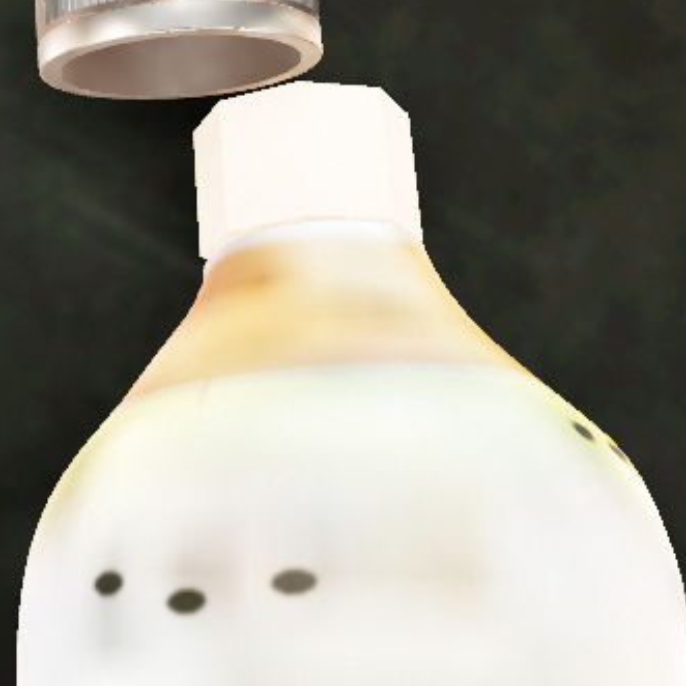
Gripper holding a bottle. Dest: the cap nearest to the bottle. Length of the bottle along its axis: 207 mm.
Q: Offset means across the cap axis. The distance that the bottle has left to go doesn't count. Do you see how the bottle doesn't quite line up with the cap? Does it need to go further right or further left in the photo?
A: It needs to go further left.
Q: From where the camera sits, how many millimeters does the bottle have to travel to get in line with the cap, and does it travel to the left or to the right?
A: 13 mm, to the left
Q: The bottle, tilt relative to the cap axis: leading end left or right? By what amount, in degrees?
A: 0°
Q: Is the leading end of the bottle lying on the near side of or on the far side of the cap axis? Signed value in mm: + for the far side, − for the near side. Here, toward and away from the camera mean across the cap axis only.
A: 13
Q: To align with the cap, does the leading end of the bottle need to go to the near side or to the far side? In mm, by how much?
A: 13 mm to the near side
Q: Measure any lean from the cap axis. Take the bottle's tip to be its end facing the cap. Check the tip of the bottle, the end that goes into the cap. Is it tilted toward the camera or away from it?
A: Away from it
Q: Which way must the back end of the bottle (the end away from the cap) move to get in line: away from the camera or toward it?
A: Away from the camera
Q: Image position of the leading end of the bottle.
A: (300, 122)
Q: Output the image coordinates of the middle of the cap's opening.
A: (181, 66)
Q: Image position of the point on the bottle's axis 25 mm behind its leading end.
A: (317, 331)
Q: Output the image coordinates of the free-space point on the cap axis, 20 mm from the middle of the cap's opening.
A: (193, 248)
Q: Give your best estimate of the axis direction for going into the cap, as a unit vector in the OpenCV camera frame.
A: [-0.07, -0.99, 0.14]
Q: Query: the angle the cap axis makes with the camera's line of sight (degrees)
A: 77
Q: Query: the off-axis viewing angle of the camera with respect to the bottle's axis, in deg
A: 69
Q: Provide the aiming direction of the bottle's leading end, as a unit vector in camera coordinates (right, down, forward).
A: [-0.05, -0.95, 0.31]
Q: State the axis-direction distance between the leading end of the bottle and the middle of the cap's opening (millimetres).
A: 5
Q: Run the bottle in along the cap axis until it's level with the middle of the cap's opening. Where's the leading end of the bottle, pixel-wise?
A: (296, 82)
